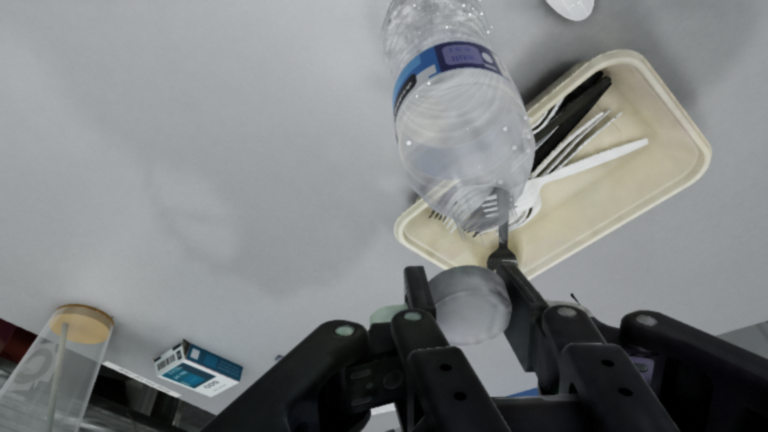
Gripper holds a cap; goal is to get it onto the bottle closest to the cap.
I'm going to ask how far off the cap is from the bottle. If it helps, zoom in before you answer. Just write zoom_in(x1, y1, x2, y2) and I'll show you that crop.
zoom_in(340, 130, 580, 370)
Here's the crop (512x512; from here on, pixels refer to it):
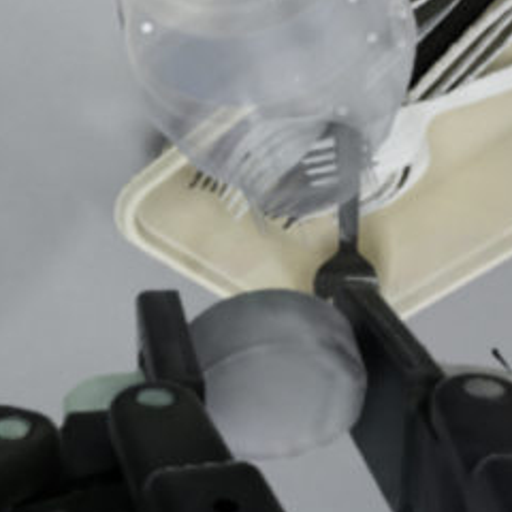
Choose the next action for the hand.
Tilt the cap's back end 5° farther from the camera, pivoting on its leading end. Shift the cap 14.6 mm right and 4.2 mm closer to the camera. Then push it straight on.
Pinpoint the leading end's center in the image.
[262, 348]
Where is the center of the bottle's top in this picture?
[315, 204]
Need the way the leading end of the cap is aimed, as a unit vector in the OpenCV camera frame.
[-0.04, -0.63, 0.78]
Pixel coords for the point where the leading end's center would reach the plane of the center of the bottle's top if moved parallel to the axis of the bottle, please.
[239, 238]
